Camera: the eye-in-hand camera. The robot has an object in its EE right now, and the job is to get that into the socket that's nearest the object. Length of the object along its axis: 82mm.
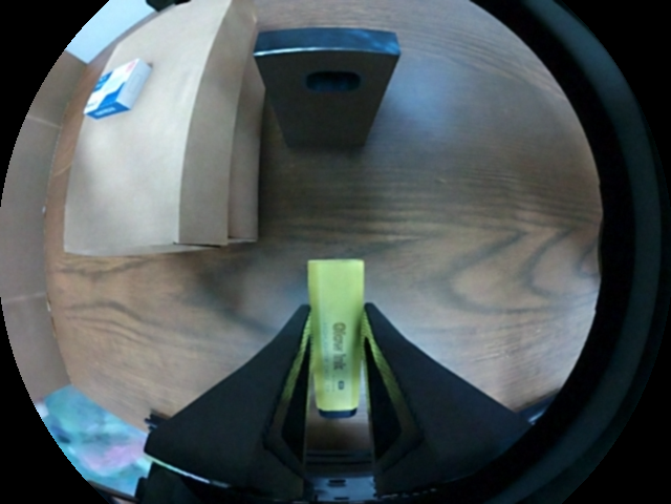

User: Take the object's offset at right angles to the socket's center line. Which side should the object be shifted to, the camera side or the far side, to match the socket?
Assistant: The camera side, 8.2 mm.

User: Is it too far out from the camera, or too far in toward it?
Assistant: Too far out from the camera, 8.2 mm.

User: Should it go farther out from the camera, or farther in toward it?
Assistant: Farther in toward the camera, 8.2 mm.
